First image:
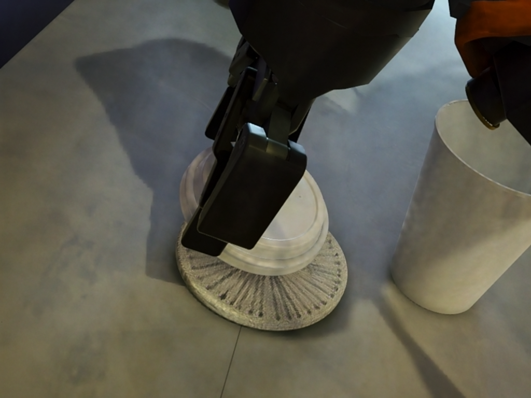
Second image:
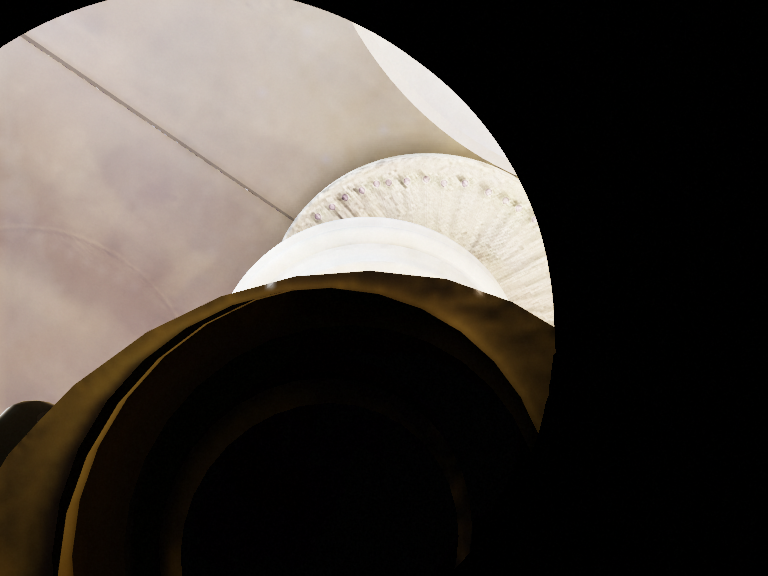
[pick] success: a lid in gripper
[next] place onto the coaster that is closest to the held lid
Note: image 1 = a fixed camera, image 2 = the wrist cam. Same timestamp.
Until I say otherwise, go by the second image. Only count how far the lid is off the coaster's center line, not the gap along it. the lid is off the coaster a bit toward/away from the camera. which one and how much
away, 9 mm
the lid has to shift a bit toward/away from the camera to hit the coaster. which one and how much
toward, 9 mm
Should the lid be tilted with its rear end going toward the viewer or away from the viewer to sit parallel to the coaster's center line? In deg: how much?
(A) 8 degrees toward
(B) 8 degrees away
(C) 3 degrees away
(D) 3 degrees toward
B
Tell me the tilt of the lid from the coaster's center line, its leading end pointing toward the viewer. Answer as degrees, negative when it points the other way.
-8
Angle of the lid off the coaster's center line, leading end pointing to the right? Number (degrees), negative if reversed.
-9
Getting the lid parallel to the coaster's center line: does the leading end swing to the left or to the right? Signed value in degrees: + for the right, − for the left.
+9
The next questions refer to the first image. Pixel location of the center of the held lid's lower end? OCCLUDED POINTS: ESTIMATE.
(254, 209)
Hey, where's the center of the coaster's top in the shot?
(264, 252)
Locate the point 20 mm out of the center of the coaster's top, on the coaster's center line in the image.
(272, 229)
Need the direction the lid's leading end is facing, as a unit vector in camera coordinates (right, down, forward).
[-0.39, 0.60, 0.70]
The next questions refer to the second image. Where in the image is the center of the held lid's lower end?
(369, 371)
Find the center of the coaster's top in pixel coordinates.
(425, 320)
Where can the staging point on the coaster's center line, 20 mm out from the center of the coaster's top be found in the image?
(420, 349)
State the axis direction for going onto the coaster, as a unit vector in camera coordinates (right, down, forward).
[0.14, -0.37, 0.92]
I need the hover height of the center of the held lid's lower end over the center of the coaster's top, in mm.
23
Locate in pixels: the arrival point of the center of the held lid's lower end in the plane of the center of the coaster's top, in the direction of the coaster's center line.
(380, 336)
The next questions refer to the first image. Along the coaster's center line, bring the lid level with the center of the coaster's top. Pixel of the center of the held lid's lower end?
(245, 236)
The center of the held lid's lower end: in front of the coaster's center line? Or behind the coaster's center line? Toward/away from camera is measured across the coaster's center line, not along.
behind
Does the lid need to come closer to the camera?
Yes.
